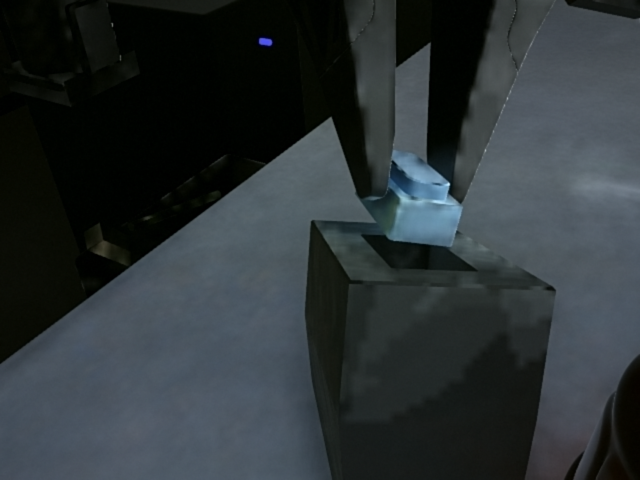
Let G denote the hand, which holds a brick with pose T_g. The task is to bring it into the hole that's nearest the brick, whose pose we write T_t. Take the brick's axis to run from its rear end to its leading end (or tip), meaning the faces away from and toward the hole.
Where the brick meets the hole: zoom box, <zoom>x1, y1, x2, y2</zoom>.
<zoom>270, 70, 510, 310</zoom>
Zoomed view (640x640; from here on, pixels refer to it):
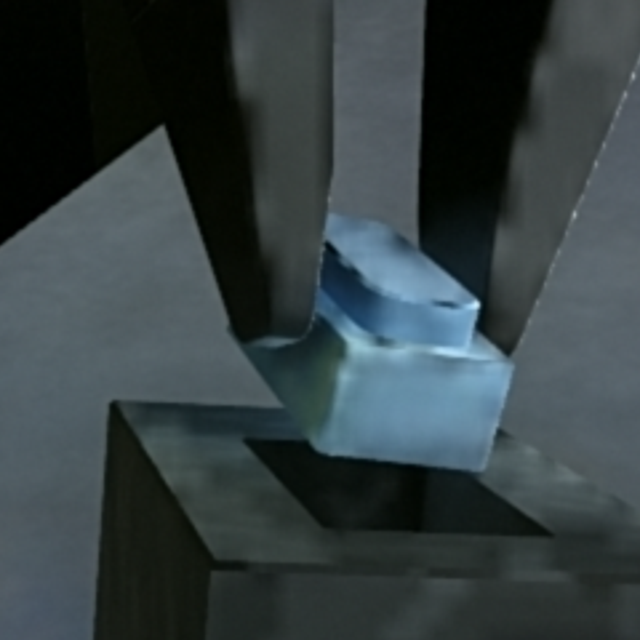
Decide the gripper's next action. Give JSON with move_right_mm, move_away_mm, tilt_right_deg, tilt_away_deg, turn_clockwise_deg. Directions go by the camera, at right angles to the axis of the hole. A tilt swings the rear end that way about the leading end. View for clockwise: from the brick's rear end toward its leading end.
{"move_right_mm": 4.0, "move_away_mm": -18.2, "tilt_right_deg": -9, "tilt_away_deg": 9, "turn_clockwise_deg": 6}
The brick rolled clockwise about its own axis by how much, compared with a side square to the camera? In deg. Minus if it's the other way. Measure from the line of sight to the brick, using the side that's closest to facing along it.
-23.5
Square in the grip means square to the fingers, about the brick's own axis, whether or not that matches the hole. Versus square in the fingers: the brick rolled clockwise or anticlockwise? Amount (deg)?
0.1° anticlockwise
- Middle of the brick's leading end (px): [346, 395]
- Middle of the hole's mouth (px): [382, 482]
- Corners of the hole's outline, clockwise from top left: [239, 437], [428, 446], [559, 537], [323, 529]
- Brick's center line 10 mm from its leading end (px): [372, 296]
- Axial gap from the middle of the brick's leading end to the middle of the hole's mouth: 4.2 mm
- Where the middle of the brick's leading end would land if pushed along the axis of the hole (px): [342, 439]
